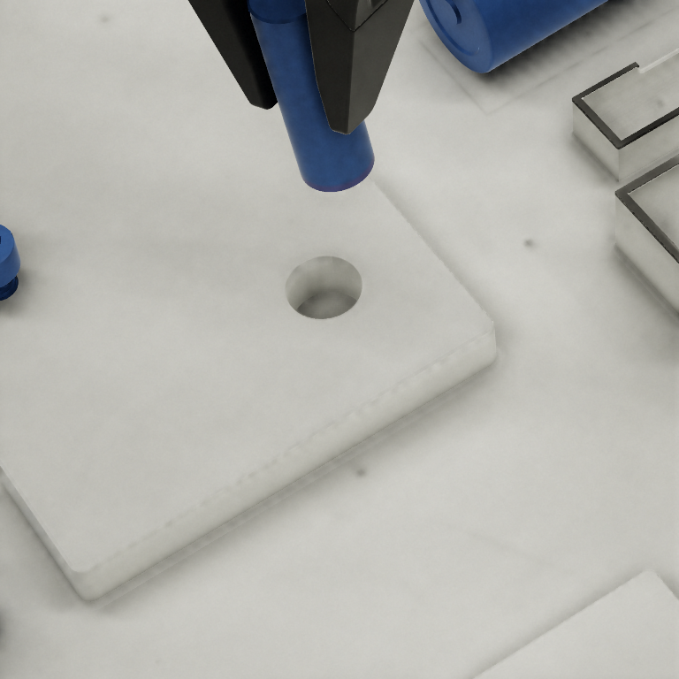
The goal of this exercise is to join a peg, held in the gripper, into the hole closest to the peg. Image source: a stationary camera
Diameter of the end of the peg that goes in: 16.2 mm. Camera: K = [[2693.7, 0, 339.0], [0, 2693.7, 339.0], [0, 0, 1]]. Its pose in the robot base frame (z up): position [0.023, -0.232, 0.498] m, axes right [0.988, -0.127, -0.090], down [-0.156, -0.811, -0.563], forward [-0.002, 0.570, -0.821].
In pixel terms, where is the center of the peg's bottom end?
(337, 165)
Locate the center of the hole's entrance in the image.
(323, 286)
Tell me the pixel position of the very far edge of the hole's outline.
(318, 256)
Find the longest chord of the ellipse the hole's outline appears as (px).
77
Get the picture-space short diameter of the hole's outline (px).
62
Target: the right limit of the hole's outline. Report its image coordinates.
(361, 280)
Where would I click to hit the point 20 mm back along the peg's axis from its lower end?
(317, 99)
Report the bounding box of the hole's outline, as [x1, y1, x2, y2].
[285, 255, 361, 318]
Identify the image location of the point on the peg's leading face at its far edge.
(333, 138)
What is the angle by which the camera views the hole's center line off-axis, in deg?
36
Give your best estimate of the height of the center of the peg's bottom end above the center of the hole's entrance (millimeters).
33.2
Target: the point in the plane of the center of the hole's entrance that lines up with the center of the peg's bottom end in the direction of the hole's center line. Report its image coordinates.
(351, 258)
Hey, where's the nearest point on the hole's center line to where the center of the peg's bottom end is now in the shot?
(308, 194)
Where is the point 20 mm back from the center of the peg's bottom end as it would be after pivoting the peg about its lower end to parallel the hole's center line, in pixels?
(328, 105)
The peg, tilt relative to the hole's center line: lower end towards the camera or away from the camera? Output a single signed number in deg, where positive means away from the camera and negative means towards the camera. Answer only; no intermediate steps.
-6
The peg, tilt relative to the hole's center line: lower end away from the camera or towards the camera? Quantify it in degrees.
6° towards
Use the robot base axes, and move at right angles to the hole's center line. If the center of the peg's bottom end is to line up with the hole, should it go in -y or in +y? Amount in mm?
6.5 mm -y
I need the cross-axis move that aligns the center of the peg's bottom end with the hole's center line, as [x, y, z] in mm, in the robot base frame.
[-7.0, -6.5, 0.0]
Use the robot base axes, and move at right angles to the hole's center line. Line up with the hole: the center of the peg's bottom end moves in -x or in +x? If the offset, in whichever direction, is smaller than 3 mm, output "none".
-x
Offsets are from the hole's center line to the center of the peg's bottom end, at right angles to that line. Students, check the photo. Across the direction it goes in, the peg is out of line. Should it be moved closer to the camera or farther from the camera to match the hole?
Closer
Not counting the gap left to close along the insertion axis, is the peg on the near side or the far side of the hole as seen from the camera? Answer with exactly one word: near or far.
far
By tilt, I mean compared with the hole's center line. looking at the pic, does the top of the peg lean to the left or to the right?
left
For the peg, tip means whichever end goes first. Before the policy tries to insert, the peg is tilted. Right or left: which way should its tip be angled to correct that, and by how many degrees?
Left, 6 degrees
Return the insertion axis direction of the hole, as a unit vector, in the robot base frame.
[0.00, 0.00, -1.00]
